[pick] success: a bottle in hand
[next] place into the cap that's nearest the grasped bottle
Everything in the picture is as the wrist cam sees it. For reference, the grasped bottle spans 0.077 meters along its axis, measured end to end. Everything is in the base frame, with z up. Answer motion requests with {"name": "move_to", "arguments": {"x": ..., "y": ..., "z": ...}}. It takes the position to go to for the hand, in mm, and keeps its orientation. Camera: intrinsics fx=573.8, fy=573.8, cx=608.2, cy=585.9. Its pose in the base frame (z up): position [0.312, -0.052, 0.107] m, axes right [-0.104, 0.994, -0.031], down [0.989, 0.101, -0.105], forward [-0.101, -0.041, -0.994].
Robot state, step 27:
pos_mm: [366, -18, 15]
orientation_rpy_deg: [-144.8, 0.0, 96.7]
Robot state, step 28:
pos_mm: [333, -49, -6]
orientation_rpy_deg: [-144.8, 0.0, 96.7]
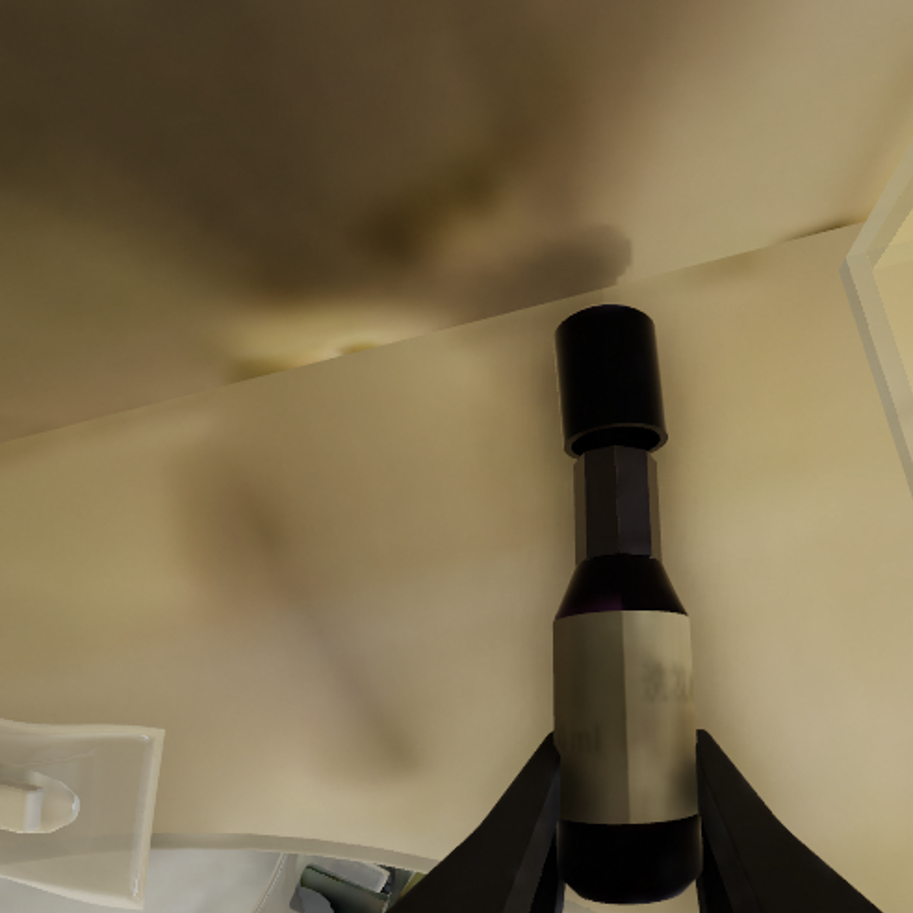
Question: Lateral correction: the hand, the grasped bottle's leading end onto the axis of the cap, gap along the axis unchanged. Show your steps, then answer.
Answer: Now at [333, -49, -6]
Move by [0, 1, 0]
x: 333 + 0 = 333
y: -49 + 1 = -48
z: -6 + 0 = -6
So: {"name": "move_to", "arguments": {"x": 333, "y": -48, "z": -6}}
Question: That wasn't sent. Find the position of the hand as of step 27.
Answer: [366, -18, 15]
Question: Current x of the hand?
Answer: 333
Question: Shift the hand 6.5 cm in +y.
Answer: {"name": "move_to", "arguments": {"x": 333, "y": 16, "z": -6}}
